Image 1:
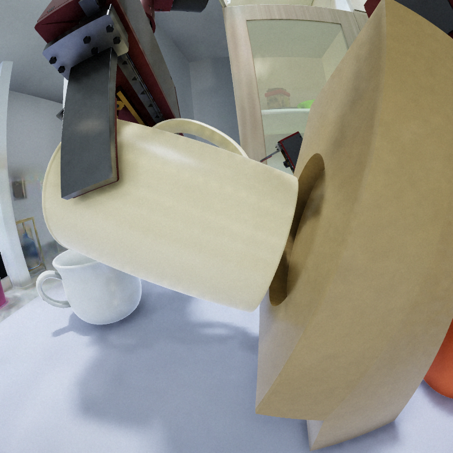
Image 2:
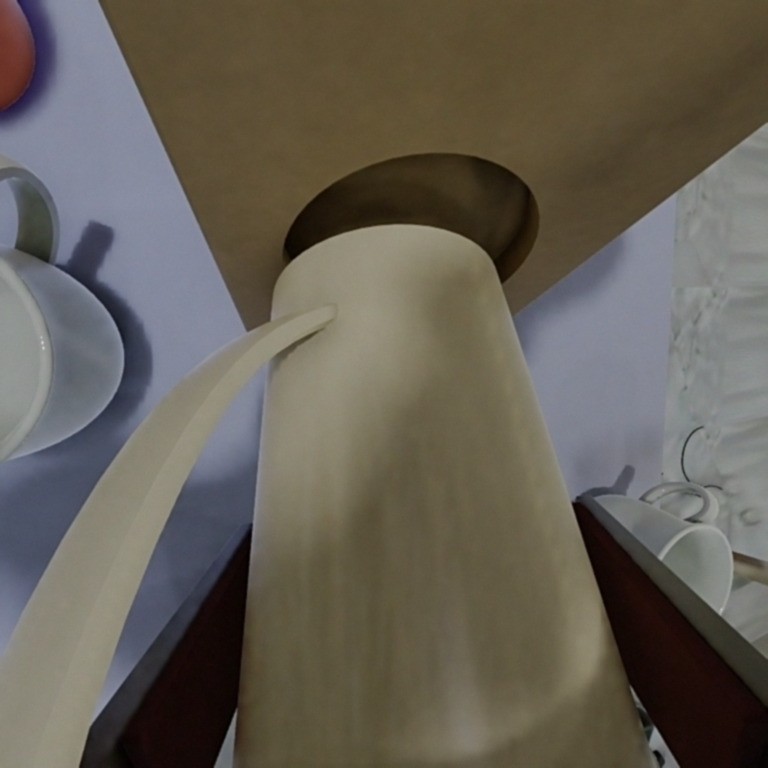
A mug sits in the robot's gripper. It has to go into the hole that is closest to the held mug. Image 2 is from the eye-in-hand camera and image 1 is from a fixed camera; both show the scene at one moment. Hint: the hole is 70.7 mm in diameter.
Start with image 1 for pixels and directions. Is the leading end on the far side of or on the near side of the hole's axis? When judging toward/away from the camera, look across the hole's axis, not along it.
far side
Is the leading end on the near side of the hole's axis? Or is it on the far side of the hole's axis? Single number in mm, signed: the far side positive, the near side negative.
7.0
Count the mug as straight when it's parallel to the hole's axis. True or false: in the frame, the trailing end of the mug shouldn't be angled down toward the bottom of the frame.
False
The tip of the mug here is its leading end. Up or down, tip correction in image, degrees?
Up 2°
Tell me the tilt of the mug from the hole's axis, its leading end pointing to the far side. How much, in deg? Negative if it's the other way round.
-1
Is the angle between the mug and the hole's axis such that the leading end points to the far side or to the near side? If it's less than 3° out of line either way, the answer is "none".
none
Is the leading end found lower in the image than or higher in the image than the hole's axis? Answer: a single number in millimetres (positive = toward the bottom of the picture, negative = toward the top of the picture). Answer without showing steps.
9.9
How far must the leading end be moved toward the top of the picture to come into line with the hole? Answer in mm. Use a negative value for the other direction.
9.9
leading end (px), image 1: (273, 244)
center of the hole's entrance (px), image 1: (293, 228)
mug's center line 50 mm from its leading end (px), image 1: (177, 212)
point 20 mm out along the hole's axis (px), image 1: (251, 216)
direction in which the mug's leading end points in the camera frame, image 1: [0.94, 0.32, -0.10]
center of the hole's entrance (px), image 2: (408, 270)
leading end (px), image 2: (385, 306)
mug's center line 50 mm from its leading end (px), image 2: (403, 467)
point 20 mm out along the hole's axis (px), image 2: (417, 332)
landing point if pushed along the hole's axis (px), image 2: (383, 290)
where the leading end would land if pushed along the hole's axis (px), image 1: (284, 248)
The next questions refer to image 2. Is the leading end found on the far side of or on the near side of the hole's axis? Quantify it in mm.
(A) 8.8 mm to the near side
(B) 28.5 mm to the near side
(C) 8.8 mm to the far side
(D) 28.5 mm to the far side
C
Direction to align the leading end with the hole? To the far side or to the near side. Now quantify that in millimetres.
near side, 8.8 mm
